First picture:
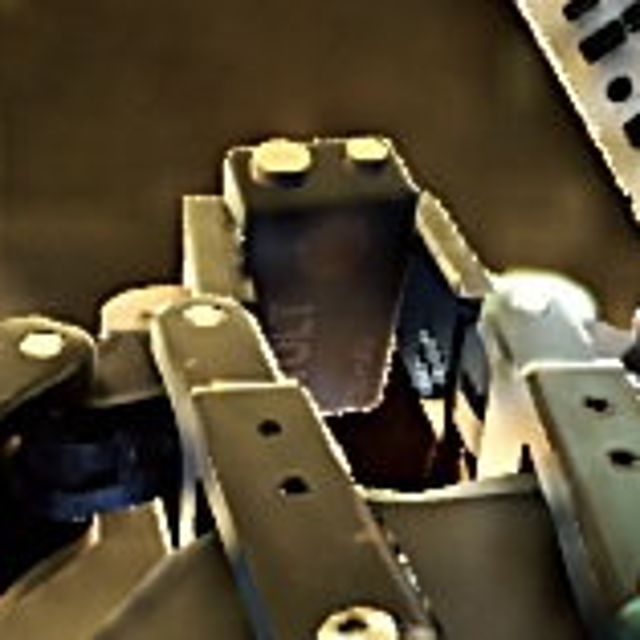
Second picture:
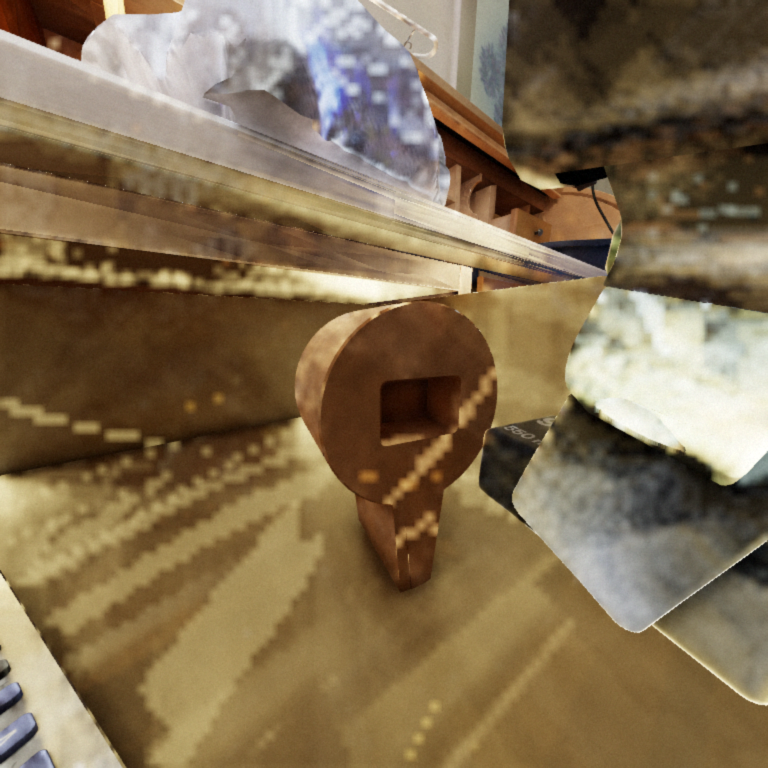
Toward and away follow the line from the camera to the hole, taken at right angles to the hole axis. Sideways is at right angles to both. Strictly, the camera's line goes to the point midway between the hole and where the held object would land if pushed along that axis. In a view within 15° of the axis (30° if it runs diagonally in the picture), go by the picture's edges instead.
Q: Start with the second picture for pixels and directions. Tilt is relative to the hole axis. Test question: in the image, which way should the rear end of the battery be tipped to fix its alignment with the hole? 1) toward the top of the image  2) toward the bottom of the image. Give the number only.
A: 1
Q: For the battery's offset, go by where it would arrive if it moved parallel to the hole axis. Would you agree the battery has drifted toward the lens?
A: No
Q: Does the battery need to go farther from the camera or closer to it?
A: Closer to the camera, by 18.8 mm.
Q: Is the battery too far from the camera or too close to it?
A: Too far from the camera, by 18.8 mm.
